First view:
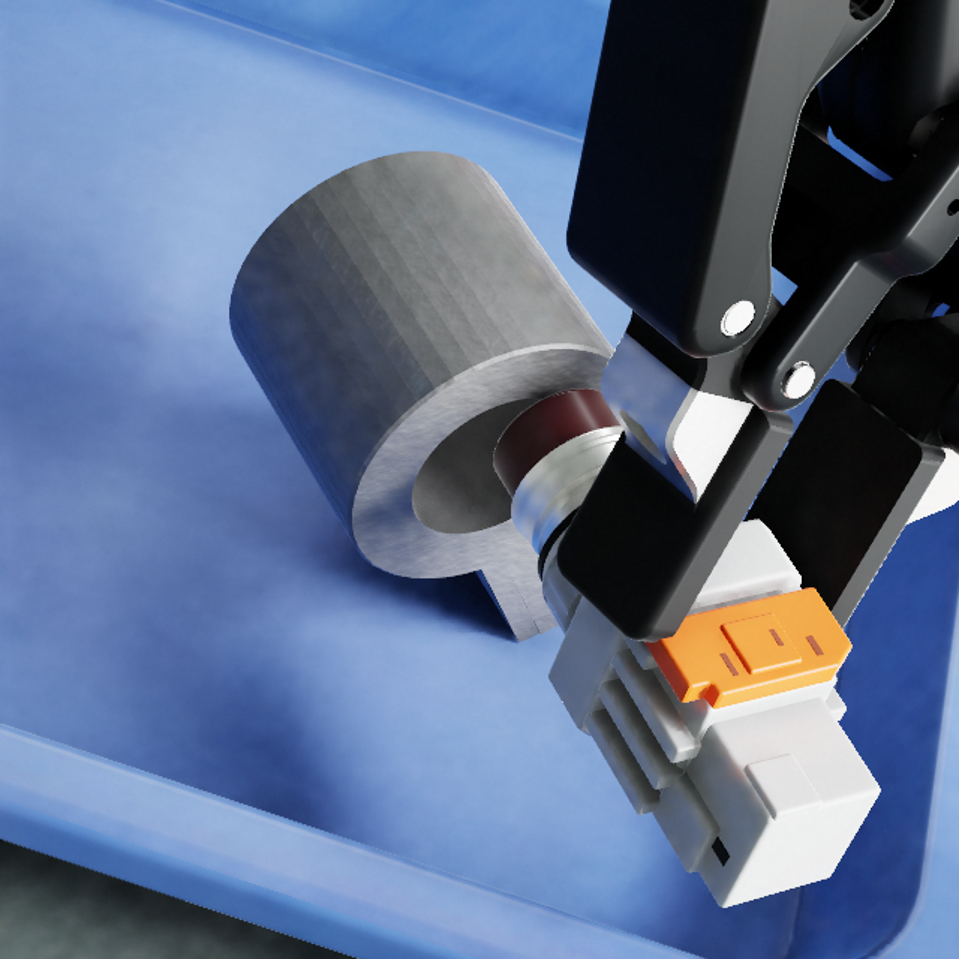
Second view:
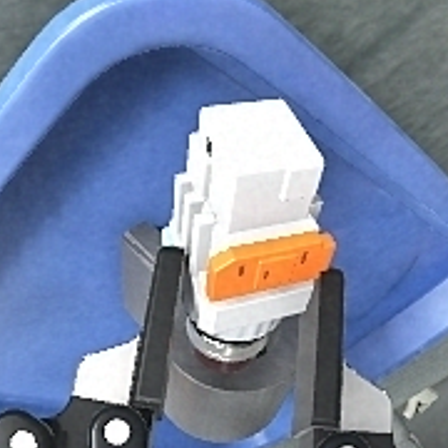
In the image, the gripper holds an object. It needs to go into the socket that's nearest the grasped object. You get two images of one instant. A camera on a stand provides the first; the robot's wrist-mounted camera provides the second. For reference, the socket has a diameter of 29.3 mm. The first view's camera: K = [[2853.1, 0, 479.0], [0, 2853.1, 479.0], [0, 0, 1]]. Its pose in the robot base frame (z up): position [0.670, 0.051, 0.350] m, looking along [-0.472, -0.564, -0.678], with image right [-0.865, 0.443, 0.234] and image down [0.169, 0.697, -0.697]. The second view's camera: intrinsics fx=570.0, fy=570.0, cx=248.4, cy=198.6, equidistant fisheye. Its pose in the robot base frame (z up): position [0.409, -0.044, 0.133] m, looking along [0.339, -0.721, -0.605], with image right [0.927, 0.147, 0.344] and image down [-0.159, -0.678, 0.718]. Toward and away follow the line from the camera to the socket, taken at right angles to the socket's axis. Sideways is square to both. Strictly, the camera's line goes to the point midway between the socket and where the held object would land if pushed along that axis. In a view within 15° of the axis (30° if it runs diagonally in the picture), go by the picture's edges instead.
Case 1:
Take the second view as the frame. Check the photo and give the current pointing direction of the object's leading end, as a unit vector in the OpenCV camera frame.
[-0.13, 0.71, 0.69]

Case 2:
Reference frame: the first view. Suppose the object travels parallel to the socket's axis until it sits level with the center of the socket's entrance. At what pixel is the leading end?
(546, 424)

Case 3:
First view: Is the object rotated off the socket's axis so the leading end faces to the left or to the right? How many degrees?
right, 1.5°

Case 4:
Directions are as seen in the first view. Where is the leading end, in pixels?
(551, 432)

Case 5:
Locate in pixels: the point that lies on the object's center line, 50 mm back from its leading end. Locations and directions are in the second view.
(245, 235)

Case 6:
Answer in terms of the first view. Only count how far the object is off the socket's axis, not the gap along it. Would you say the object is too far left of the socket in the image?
No

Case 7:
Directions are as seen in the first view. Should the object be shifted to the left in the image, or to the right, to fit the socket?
It should be shifted to the left.

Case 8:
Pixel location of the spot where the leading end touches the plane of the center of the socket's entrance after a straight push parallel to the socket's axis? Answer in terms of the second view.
(224, 346)

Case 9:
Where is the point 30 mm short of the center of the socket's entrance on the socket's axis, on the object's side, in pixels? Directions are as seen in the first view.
(586, 606)

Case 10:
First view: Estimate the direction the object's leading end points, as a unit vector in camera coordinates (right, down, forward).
[-0.43, -0.73, 0.54]

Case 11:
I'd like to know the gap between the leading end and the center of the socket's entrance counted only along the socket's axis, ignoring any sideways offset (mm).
2 mm

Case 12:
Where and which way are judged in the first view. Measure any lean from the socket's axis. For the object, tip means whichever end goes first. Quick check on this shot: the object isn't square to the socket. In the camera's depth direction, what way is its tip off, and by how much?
Toward the camera, 1.9°

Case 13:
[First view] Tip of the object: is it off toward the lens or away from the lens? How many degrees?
Toward the lens, 1.9°

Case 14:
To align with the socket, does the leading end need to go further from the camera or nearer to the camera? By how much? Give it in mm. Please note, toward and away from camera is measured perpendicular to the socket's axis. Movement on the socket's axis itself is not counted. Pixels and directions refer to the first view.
further, 2 mm

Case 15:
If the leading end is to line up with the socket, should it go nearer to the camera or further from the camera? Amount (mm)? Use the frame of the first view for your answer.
further, 2 mm

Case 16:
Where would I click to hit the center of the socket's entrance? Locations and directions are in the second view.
(235, 320)

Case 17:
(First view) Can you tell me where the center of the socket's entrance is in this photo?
(496, 467)

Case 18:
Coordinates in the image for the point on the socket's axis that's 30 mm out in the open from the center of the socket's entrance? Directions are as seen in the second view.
(249, 265)

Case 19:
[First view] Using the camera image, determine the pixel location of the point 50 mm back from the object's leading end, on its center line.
(705, 680)

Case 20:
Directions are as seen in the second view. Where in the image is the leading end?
(224, 343)

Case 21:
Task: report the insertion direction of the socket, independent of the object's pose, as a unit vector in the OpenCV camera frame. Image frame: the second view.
[-0.15, 0.68, 0.72]

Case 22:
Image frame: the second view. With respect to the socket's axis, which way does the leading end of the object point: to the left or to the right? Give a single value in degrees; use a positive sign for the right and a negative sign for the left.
1.2

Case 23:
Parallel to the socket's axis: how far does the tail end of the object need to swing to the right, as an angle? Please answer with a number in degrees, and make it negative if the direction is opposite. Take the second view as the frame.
1.2
